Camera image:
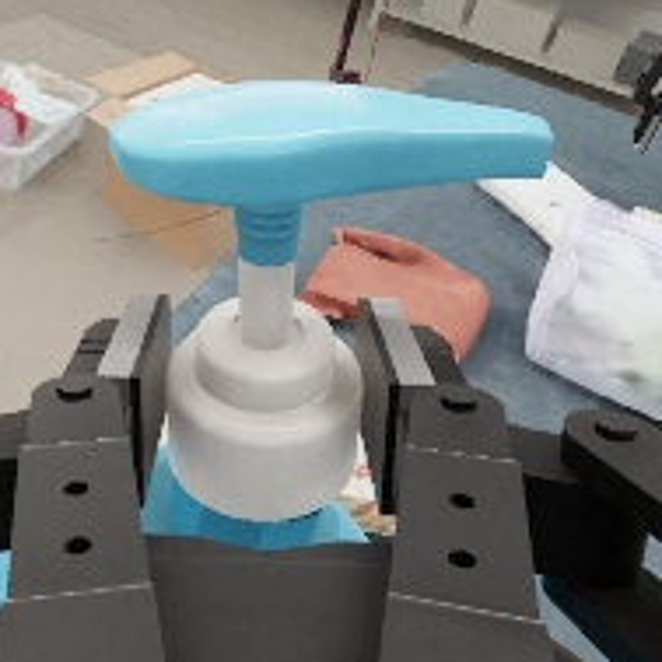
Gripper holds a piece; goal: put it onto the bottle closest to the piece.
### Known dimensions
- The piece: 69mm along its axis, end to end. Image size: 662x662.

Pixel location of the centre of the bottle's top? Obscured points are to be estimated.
x=258, y=462
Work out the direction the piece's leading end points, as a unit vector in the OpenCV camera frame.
[0.01, 0.86, 0.51]
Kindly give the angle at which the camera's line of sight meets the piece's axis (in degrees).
46 degrees
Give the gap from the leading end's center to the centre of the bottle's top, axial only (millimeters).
4.3 mm
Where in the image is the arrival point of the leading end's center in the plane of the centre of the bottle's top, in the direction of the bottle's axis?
x=256, y=461
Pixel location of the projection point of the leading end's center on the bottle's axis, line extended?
x=263, y=446
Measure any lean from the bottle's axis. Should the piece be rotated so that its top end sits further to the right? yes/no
yes
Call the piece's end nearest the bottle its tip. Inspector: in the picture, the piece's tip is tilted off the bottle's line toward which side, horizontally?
Right
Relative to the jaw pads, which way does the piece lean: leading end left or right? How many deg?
0 degrees
